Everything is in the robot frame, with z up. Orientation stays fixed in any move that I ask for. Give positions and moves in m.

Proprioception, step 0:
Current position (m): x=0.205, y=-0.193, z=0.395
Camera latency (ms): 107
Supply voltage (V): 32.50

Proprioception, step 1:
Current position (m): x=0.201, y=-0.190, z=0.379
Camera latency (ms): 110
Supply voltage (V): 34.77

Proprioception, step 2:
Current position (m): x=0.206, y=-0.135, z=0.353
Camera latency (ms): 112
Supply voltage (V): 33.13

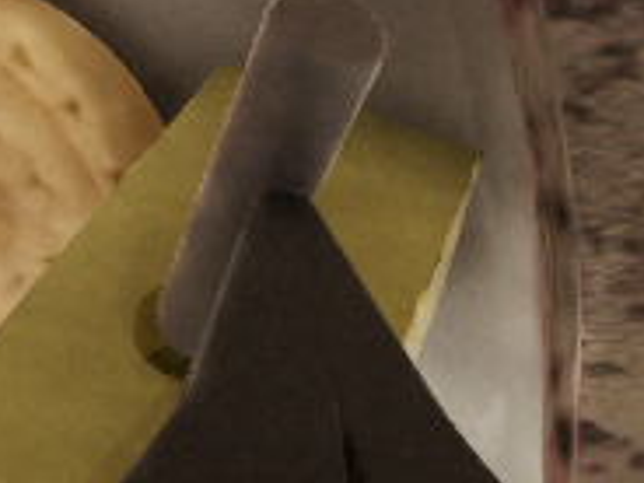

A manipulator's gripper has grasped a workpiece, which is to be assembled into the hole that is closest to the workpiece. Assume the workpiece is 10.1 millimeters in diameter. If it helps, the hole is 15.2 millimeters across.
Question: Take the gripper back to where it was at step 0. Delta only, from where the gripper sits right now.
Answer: x=-0.001, y=-0.058, z=0.042
